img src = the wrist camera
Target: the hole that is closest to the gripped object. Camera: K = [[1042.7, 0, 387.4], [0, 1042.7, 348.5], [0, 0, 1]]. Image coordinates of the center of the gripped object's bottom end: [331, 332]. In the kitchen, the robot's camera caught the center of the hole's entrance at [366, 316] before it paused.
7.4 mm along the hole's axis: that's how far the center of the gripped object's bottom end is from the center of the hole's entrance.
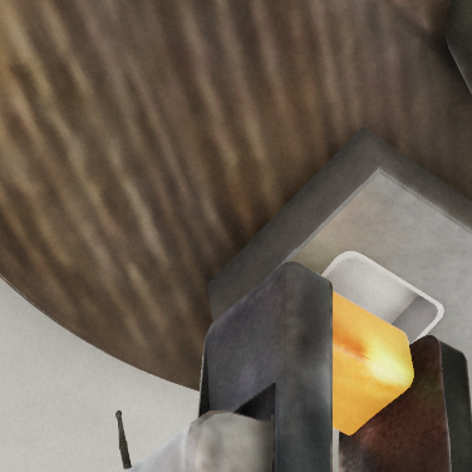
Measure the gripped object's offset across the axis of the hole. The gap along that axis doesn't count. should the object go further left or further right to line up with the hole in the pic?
further right
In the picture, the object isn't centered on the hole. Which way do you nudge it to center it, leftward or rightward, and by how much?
Rightward, 5.8 mm
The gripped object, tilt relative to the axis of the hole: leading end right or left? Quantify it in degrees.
right, 3°
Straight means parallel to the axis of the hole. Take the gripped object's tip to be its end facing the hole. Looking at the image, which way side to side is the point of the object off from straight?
Right
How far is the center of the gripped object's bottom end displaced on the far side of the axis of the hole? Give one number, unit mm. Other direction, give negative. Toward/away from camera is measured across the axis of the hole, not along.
-6.8
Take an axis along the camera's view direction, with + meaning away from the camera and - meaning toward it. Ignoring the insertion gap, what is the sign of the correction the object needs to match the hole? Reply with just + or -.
+
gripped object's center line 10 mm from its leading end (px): [342, 382]
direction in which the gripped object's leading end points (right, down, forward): [-0.19, -0.75, 0.63]
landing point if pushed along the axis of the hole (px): [322, 298]
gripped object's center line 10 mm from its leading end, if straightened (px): [345, 380]
